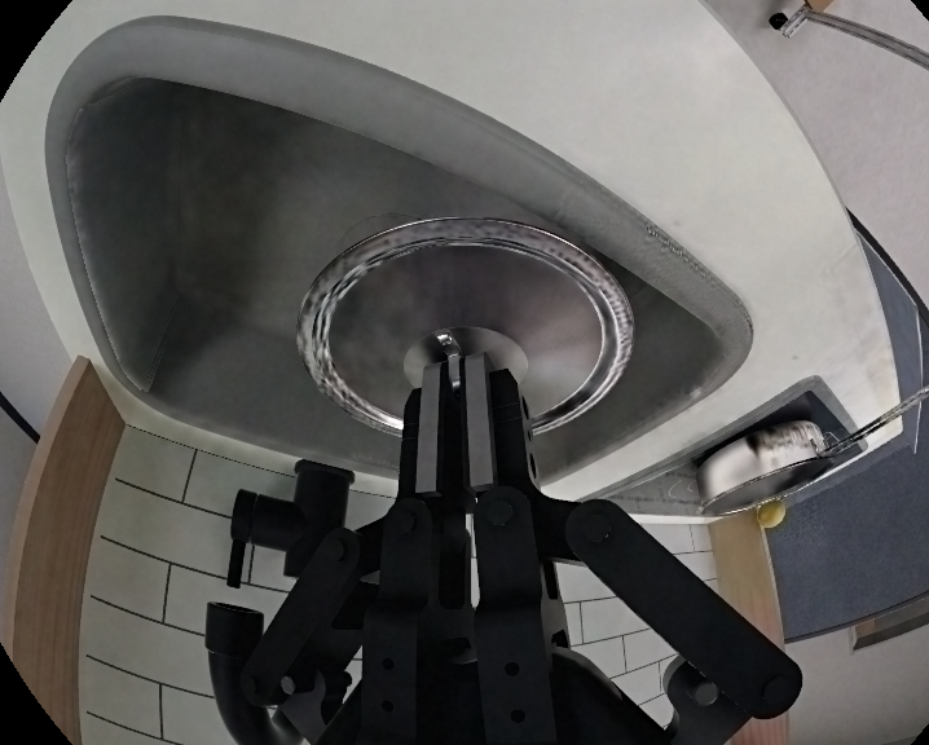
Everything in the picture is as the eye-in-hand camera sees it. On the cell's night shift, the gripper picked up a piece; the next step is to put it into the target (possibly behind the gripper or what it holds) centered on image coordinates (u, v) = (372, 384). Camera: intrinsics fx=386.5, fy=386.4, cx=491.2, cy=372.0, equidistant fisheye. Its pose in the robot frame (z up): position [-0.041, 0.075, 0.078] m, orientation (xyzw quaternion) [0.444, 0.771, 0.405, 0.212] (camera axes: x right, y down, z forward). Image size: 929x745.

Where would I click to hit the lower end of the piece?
(466, 359)
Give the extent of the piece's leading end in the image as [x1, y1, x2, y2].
[322, 234, 610, 430]
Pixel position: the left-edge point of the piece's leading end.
(323, 344)
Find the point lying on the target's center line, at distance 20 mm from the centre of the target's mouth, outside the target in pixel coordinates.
(363, 437)
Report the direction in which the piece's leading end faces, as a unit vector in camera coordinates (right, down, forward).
[-0.04, -0.79, 0.61]
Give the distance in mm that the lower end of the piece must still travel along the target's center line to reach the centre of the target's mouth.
3 mm
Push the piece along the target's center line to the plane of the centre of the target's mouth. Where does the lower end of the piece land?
(466, 350)
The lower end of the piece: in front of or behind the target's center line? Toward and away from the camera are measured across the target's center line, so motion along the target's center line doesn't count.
in front
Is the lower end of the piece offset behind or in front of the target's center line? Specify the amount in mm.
24 mm in front
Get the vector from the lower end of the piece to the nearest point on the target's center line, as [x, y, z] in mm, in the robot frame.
[31.5, -19.8, 0.0]
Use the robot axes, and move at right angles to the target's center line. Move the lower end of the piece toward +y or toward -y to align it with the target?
-y
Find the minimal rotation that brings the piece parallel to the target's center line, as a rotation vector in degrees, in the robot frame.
[-1, 2, 0]
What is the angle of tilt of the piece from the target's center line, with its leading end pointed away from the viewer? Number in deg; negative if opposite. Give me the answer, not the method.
2
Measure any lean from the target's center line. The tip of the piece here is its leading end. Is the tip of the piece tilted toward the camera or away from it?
away
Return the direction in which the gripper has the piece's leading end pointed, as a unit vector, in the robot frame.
[0.03, 0.01, -1.00]
